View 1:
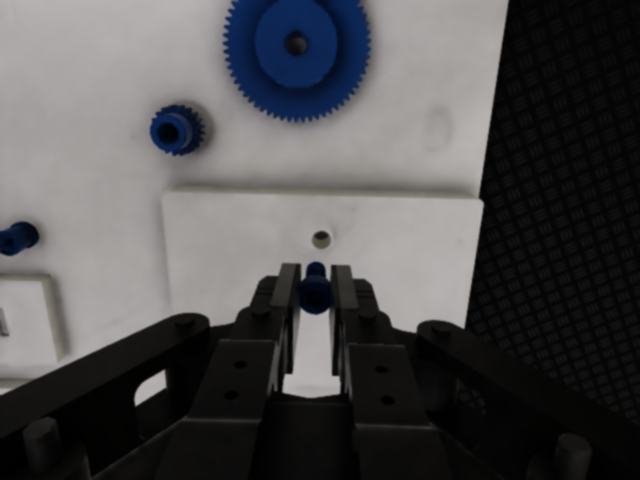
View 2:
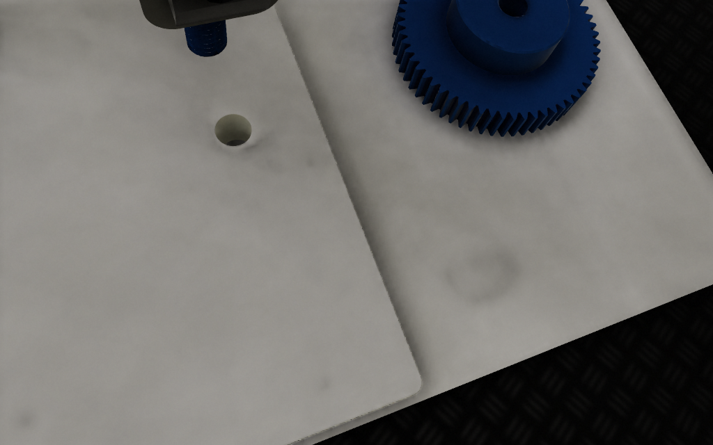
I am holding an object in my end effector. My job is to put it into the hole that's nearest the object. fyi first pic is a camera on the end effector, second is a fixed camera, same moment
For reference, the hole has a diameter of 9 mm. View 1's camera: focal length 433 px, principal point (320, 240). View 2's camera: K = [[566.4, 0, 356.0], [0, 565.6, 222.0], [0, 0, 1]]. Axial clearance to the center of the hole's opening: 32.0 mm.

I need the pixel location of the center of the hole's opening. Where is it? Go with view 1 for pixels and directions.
(321, 240)
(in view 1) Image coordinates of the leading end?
(315, 270)
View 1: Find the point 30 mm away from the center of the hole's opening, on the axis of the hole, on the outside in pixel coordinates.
(322, 264)
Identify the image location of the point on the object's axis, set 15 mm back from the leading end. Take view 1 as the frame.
(315, 284)
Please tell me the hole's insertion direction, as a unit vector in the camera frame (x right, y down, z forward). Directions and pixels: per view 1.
[-0.01, -0.33, 0.94]
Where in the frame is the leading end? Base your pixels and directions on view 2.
(207, 41)
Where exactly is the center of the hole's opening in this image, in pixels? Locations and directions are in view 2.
(233, 129)
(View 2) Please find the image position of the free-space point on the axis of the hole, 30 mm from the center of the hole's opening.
(221, 55)
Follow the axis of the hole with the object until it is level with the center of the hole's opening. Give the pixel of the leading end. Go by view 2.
(223, 122)
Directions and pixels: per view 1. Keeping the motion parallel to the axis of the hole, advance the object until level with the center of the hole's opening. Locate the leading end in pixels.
(315, 243)
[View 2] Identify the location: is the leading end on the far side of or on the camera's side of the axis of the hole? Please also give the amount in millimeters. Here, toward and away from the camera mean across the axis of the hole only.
Far side, 2 mm
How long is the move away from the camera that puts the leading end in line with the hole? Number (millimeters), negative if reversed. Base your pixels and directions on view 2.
-2
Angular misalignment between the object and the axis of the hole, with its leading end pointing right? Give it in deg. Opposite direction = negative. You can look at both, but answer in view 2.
-2
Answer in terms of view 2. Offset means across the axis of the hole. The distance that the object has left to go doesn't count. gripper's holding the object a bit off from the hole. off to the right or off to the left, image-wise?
to the left
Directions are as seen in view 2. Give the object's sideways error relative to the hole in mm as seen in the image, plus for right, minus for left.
-2 mm
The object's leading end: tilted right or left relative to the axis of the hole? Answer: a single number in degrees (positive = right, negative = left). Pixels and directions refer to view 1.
0
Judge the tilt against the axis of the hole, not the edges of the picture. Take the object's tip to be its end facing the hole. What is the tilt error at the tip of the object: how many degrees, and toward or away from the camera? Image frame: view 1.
2° away from the camera
